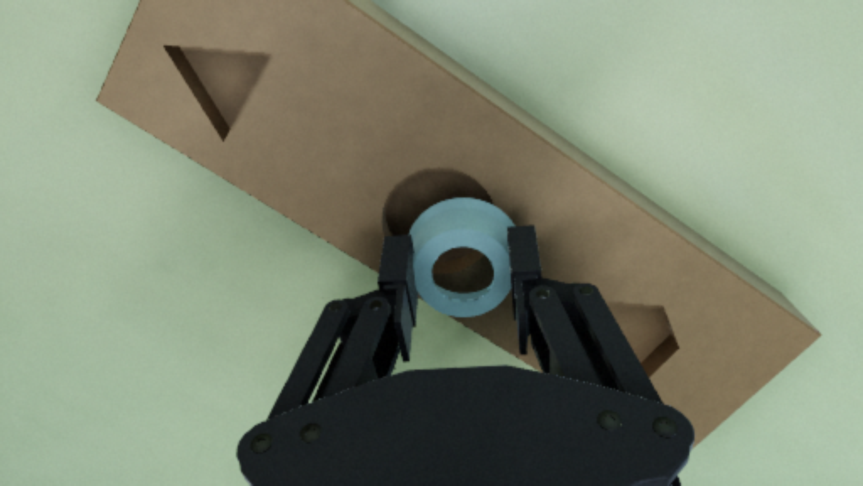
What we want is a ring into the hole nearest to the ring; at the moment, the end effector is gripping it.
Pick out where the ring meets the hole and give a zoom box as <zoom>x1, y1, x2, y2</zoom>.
<zoom>280, 70, 580, 370</zoom>
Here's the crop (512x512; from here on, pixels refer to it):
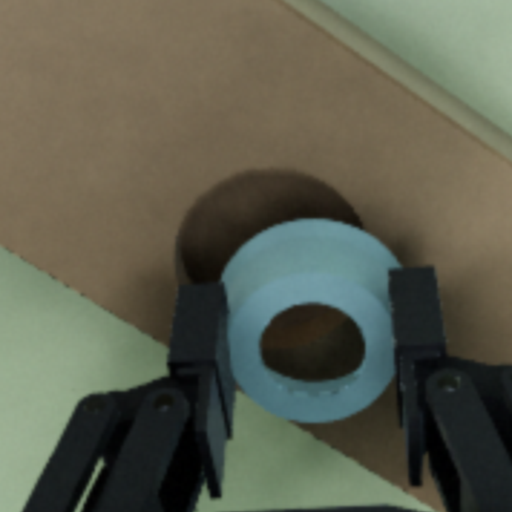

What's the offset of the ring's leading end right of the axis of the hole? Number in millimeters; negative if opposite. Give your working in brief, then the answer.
Leading end at (313, 309), hole at (271, 262)
Gap along the axis ≈ 6.9 mm
Pushed straight in, it lands at (313, 293)
Its miss has a component of 42.8 px right
Scale that way ≈ 5.33 px/mm
Offset = 42.8 / 5.33 = 8.0 mm
Answer: 8.0

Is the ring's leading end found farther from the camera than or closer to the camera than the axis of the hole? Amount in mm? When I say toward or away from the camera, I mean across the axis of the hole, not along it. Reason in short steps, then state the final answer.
Leading end at (313, 309), hole at (271, 262)
Gap along the axis ≈ 6.9 mm
Pushed straight in, it lands at (313, 293)
Its miss has a component of 30.1 px farther from the camera
Scale that way ≈ 4.89 px/mm
Offset = 30.1 / 4.89 = 6.2 mm
Answer: Farther, 6.2 mm
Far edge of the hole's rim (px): (269, 349)
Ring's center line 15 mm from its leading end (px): (312, 348)
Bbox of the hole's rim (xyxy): [173, 168, 369, 349]
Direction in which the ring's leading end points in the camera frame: [0.06, -0.44, 0.90]
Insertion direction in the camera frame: [0.04, -0.41, 0.91]
